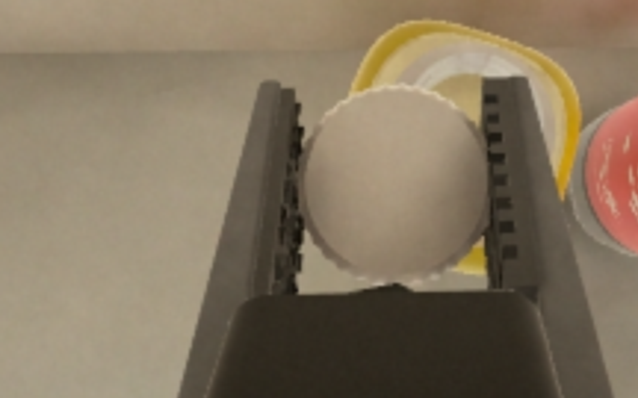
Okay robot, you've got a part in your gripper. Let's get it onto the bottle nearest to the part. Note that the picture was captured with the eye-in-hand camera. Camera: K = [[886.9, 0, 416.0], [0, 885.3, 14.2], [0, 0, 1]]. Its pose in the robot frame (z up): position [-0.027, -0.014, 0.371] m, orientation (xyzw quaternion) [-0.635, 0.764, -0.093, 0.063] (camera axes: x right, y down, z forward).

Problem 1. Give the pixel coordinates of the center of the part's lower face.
[396, 192]
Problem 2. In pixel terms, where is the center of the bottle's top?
[474, 120]
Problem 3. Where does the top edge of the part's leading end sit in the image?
[397, 101]
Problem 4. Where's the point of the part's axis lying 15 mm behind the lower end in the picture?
[396, 180]
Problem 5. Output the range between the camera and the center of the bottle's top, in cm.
16.1 cm
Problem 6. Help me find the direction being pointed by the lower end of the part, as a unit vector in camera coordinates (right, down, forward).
[-0.01, 0.31, 0.95]
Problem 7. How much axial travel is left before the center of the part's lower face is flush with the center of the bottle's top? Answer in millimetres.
Hard to tell when looking along the axis: probably 2 to 19 mm. A look from the side would help.
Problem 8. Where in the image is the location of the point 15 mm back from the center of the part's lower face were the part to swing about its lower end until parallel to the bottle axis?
[396, 189]
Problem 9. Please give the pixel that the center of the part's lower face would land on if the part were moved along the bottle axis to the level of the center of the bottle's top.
[396, 193]
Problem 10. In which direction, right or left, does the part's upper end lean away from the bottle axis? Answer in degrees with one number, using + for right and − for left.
0
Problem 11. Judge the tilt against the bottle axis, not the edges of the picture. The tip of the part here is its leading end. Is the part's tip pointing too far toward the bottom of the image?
Yes
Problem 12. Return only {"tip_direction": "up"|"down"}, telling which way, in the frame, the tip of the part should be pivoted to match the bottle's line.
{"tip_direction": "up"}
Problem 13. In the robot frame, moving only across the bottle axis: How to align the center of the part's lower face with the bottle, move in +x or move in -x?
+x
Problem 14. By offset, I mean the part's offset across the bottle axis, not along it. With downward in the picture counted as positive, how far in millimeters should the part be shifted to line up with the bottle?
-13 mm
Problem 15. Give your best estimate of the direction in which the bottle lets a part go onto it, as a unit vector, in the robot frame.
[0.00, 0.00, -1.00]
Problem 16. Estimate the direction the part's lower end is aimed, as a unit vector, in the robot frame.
[-0.09, 0.01, -1.00]
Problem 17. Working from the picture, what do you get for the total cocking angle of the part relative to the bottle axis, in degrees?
5 degrees
